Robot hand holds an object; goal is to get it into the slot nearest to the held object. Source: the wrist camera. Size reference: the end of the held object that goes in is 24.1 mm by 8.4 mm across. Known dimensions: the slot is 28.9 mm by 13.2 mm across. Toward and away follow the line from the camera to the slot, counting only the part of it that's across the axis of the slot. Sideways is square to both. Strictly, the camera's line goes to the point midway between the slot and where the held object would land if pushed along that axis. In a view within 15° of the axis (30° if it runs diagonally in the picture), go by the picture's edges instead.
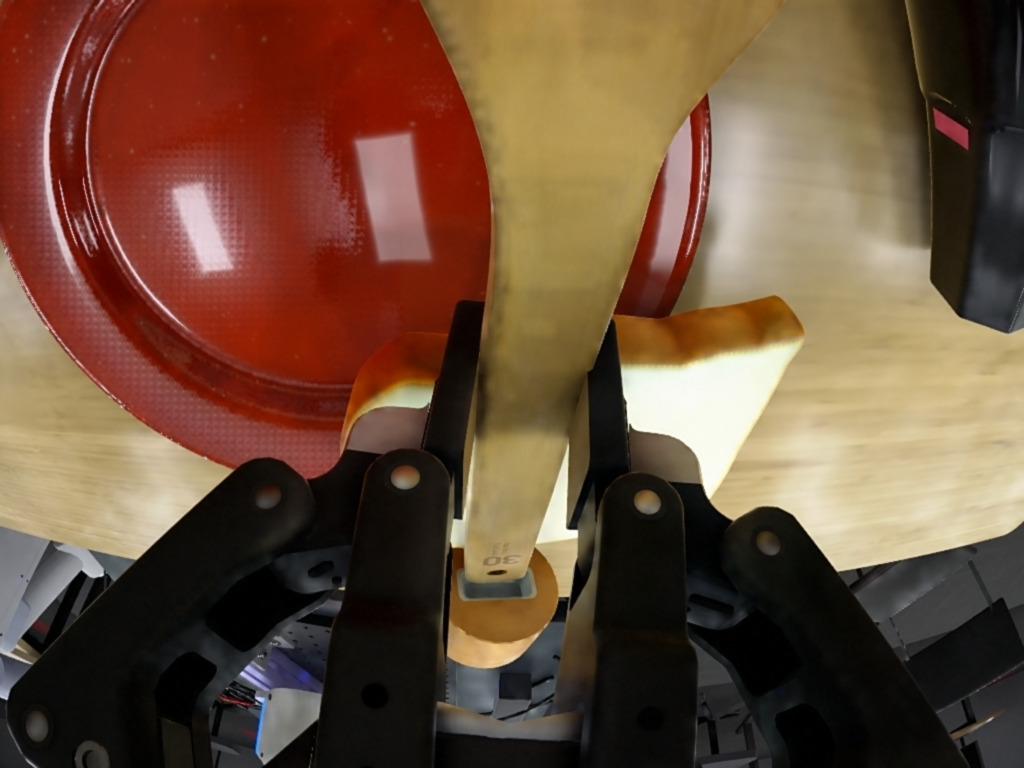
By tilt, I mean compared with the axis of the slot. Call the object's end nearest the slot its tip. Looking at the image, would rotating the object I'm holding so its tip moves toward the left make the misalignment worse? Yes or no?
No
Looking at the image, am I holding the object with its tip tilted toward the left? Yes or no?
No
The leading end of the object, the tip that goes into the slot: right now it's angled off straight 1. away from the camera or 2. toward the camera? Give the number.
1
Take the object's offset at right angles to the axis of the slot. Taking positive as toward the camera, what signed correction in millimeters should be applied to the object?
+2.7 mm
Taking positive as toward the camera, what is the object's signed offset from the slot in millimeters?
-2.7 mm
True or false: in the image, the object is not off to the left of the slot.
False
